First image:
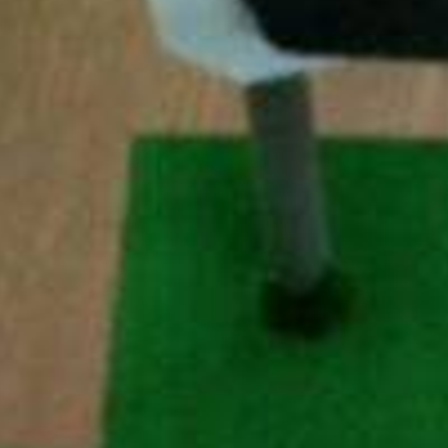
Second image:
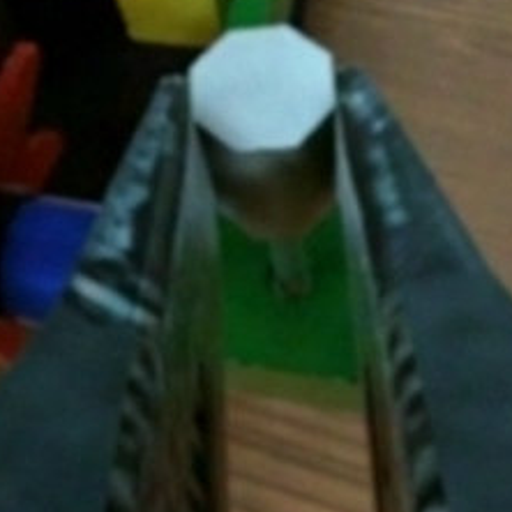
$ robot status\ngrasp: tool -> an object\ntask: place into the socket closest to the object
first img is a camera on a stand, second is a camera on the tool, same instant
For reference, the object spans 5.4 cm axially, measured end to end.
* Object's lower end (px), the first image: (300, 284)
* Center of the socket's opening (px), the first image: (297, 295)
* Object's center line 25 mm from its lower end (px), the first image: (274, 68)
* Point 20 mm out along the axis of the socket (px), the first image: (292, 128)
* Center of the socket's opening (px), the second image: (291, 279)
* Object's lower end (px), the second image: (291, 278)
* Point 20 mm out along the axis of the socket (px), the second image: (283, 234)
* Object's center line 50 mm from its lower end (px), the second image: (265, 106)
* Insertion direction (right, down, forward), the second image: [0.13, 0.40, 0.90]
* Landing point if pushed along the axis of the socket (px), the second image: (292, 280)
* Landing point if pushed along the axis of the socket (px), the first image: (300, 294)

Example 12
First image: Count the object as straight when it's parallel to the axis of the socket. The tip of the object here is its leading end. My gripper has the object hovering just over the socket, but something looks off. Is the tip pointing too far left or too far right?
Too far right.

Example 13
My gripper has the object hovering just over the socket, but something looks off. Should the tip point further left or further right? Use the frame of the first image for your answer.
Further left.

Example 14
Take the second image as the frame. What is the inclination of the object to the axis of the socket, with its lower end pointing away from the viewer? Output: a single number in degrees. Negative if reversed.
-3

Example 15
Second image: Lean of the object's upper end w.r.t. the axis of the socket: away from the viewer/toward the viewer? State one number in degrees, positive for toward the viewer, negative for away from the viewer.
-3
